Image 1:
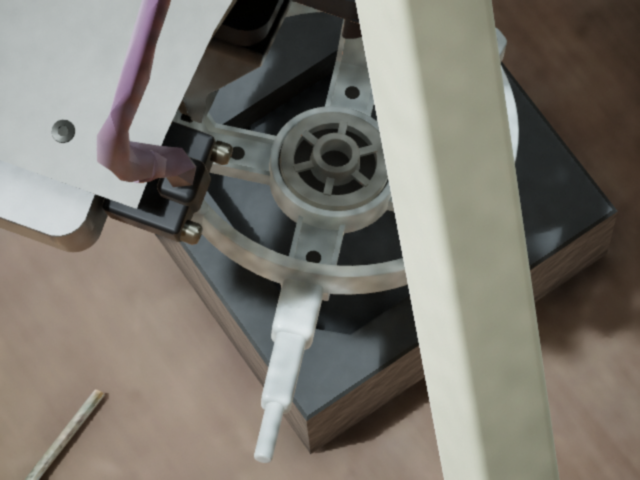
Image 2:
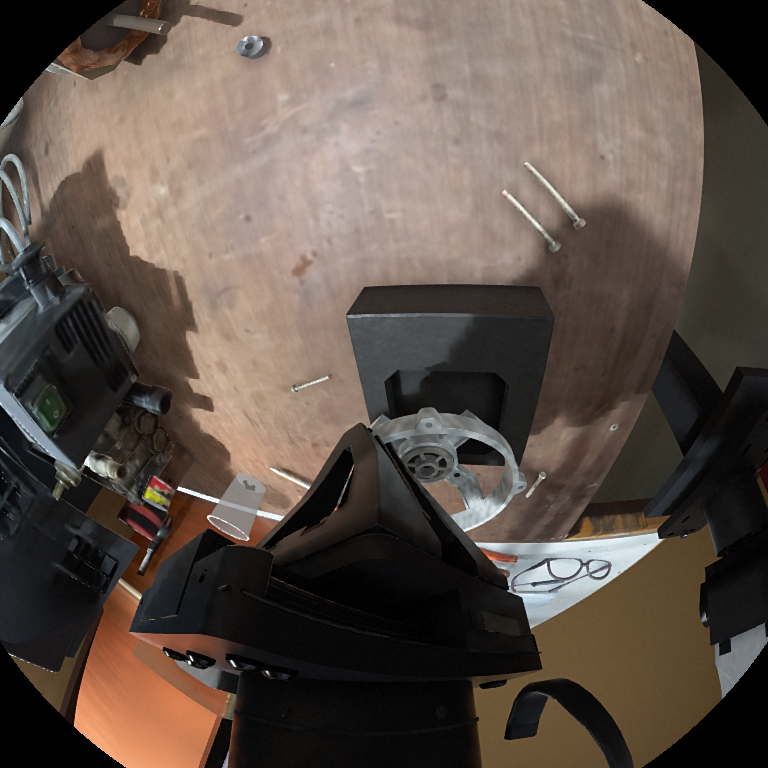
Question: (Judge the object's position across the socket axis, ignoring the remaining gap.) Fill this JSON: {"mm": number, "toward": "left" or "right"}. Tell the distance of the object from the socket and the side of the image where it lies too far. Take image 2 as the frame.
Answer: {"mm": 9, "toward": "left"}

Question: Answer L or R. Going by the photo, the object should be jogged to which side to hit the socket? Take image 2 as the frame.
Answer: R

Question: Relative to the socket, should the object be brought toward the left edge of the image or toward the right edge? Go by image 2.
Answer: It should be brought toward the right edge.

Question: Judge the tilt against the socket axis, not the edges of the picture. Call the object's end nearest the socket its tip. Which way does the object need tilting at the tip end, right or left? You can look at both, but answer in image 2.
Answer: Right

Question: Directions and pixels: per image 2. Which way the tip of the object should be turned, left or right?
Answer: It should be turned to the right.

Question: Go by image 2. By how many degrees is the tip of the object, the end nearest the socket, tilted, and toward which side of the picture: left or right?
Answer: 10° to the left

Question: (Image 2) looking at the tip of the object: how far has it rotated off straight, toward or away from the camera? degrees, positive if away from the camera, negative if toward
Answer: +7°

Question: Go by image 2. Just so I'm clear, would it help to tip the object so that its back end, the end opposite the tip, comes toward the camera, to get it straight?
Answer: No

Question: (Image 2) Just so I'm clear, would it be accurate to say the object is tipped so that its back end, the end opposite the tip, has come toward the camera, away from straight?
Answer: Yes

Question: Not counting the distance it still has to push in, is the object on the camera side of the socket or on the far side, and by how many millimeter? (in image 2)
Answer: On the far side, 4 mm.

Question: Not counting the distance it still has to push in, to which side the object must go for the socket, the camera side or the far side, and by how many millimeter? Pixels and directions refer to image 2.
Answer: To the camera side, 4 mm.
